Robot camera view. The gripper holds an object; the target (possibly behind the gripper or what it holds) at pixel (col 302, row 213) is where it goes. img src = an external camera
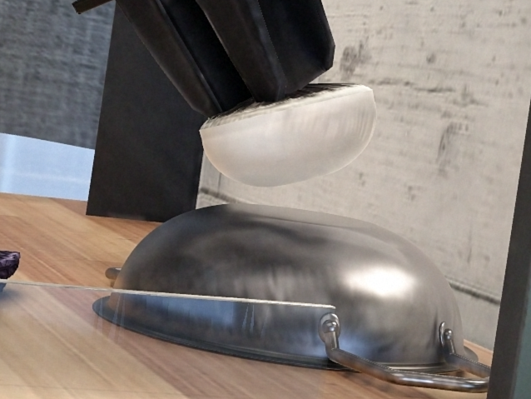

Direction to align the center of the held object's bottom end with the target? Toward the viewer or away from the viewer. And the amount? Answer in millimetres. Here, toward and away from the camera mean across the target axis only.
Can't tell exactly from this view: somewhere between 4.0 mm toward and 10.0 mm away. I'd look again from closer, or from another side.
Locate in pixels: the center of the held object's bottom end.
(300, 180)
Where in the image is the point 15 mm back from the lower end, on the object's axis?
(288, 122)
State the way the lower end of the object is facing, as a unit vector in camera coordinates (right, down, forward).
[0.21, 0.98, 0.05]
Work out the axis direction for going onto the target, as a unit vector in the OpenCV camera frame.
[-0.14, 0.99, 0.06]
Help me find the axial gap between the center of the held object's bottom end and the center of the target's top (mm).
8.2 mm
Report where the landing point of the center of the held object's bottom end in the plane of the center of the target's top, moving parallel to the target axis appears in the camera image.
(296, 212)
